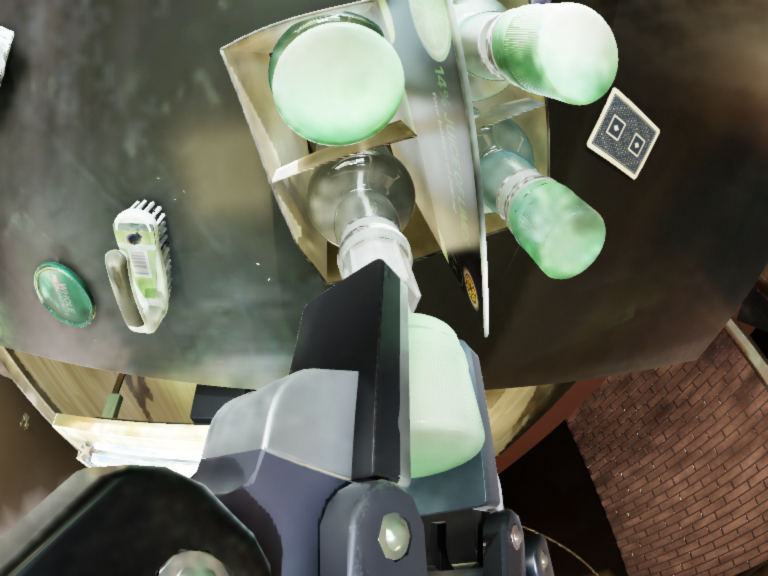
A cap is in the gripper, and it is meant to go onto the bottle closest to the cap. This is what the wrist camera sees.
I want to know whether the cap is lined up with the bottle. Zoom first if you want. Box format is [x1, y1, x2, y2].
[250, 60, 610, 420]
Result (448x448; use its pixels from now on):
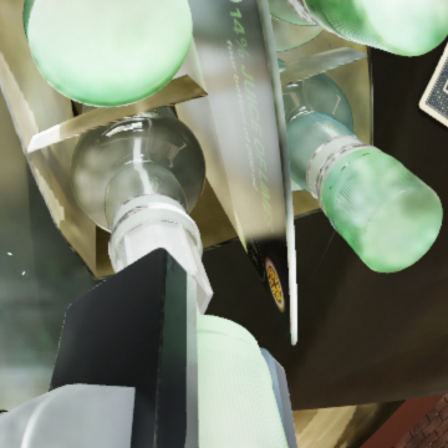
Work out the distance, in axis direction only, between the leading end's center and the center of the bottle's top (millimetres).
25.9
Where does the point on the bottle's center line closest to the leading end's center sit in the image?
(190, 396)
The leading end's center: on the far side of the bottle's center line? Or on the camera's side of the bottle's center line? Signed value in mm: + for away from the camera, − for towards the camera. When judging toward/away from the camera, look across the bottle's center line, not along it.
-8.8
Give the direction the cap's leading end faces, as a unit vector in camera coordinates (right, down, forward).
[-0.07, -0.63, 0.77]
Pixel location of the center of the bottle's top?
(168, 302)
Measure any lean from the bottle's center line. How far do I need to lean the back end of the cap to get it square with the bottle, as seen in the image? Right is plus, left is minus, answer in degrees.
5°
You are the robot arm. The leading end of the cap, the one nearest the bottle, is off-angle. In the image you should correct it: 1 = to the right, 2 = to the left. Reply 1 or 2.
2
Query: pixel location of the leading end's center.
(186, 367)
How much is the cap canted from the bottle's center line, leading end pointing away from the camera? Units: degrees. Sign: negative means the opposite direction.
1
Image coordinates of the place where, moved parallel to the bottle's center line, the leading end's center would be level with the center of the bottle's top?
(163, 272)
